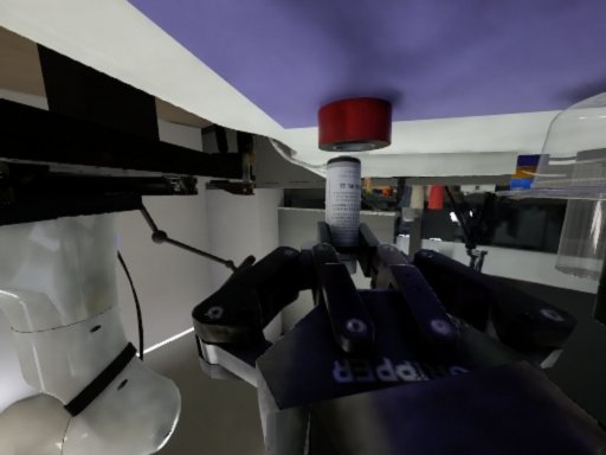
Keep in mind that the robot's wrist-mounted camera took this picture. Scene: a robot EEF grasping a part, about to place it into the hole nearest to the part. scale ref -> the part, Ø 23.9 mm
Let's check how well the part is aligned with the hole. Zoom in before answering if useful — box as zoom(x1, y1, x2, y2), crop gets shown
zoom(250, 120, 410, 280)
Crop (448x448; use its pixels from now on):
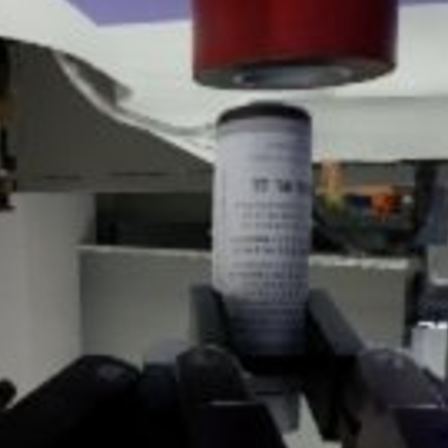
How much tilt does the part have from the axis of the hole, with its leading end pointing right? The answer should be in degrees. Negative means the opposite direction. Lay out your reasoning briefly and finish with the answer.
Leading end at x=263, y=115
50 mm back along its center line: x=259, y=315
If it were straight, that would be at x=261, y=312
The difference has a component of 1.5 px left
At about 3.95 px/mm, that's 1.5 / 3.95 = 0.4 mm
Its back end leans asin(0.4 / 50) = 0° that way
Answer: 0
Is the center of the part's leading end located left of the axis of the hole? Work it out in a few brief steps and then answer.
Leading end at x=263, y=115, hole at x=291, y=77
Gap along the axis ≈ 10.5 mm
Pushed straight in, it lands at x=264, y=71
Its miss has a component of 27.6 px left
Scale that way ≈ 4.01 px/mm
Offset = 27.6 / 4.01 = 6.9 mm
Answer: yes
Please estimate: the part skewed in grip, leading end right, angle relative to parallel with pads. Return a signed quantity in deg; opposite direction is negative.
0
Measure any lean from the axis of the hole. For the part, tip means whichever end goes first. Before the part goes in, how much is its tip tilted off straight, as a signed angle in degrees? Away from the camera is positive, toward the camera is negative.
+10°
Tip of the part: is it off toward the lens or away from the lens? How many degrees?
Away from the lens, 10°
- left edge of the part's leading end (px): x=216, y=116
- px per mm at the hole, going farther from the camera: 0.6
